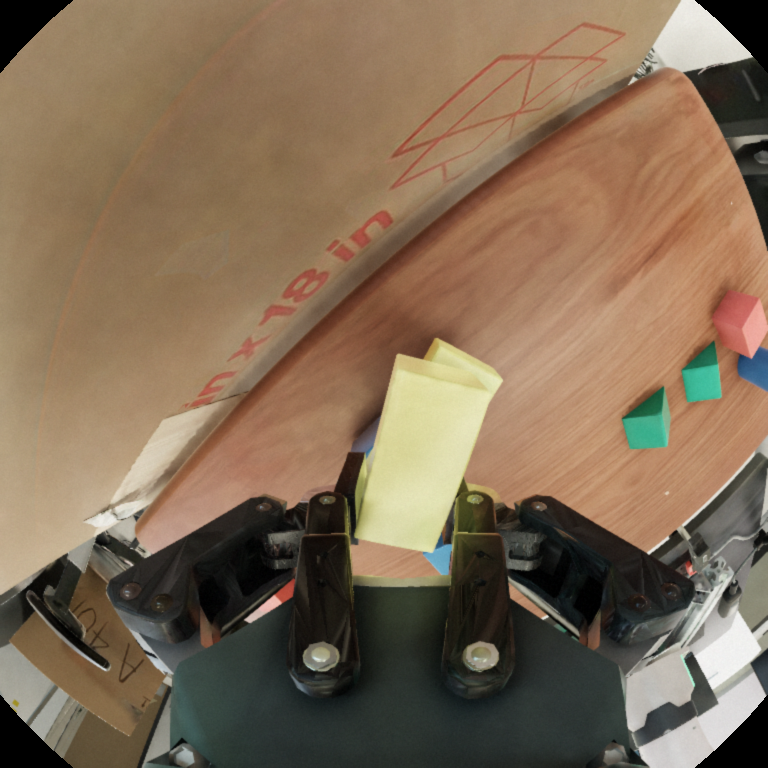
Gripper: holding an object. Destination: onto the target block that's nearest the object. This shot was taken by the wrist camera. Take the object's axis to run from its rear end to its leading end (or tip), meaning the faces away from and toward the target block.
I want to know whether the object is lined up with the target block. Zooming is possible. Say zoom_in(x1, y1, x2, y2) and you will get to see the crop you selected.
zoom_in(260, 190, 640, 570)
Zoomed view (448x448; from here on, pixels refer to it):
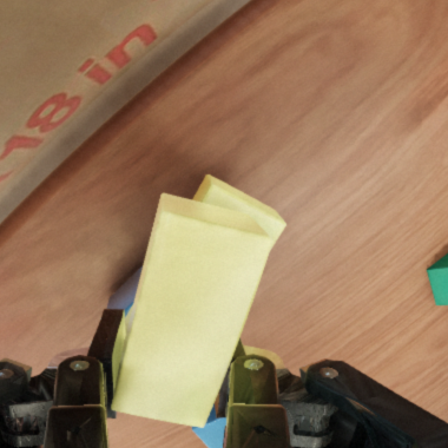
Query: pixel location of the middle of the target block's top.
[184, 312]
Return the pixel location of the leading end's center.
[181, 292]
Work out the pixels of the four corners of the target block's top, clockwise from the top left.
[212, 182], [289, 224], [162, 403], [97, 379]
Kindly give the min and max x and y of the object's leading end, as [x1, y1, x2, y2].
[119, 191, 249, 375]
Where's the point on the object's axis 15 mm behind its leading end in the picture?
[183, 312]
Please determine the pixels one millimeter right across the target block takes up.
2.8
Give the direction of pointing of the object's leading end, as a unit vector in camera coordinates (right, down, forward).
[0.04, -0.23, 0.97]
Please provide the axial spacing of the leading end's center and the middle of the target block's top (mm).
8
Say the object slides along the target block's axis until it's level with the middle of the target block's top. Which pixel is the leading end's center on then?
[180, 280]
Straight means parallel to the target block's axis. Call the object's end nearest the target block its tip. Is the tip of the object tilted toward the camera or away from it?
away
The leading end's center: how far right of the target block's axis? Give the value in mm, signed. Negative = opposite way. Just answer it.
-1
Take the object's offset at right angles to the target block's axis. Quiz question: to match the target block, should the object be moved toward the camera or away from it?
Away from it
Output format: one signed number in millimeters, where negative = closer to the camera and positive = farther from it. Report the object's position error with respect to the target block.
-13
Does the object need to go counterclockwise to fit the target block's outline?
No
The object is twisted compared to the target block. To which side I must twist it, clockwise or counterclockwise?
Clockwise
